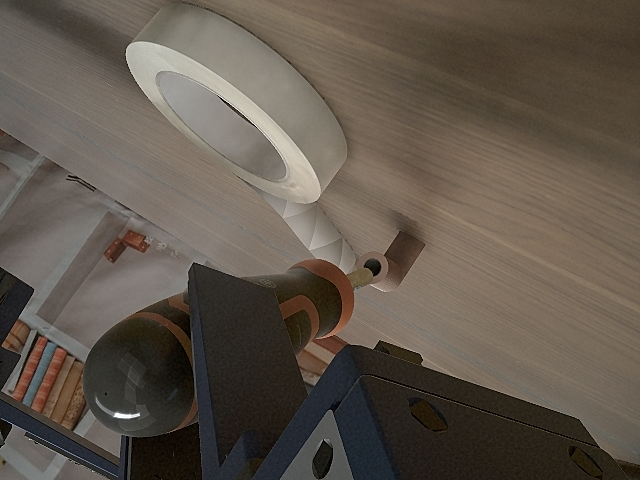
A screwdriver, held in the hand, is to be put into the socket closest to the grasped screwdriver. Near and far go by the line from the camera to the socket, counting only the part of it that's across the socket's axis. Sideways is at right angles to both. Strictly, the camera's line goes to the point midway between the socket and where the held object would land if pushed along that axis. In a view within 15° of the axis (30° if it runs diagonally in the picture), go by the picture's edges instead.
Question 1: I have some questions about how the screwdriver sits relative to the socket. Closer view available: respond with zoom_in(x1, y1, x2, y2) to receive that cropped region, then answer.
zoom_in(320, 210, 420, 310)
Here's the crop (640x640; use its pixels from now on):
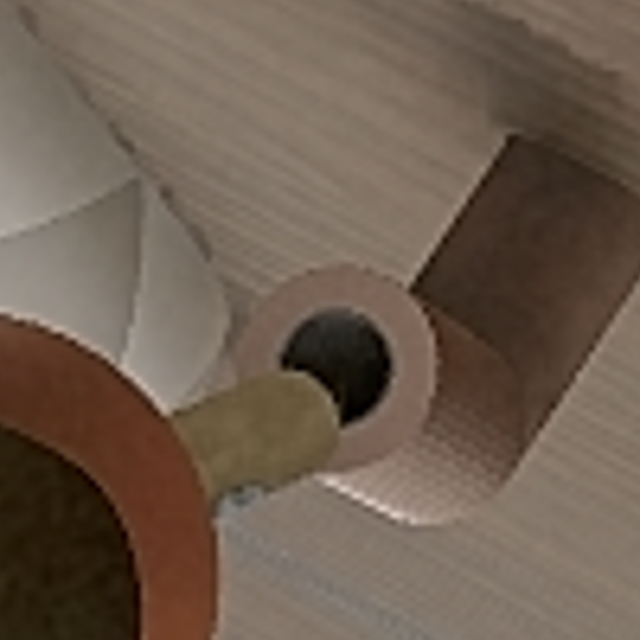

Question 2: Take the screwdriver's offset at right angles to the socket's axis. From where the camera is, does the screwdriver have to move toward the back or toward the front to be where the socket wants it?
back

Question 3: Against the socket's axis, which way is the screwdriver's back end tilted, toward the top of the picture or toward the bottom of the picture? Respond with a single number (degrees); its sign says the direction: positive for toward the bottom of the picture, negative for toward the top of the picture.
19

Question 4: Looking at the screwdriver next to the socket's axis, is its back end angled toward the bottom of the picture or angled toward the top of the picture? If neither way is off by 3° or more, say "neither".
Down
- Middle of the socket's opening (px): [335, 368]
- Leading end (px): [288, 423]
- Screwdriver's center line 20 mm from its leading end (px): [180, 472]
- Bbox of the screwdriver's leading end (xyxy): [237, 368, 339, 478]
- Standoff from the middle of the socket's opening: 21 mm
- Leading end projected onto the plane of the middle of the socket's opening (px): [362, 463]
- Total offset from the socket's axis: 8 mm
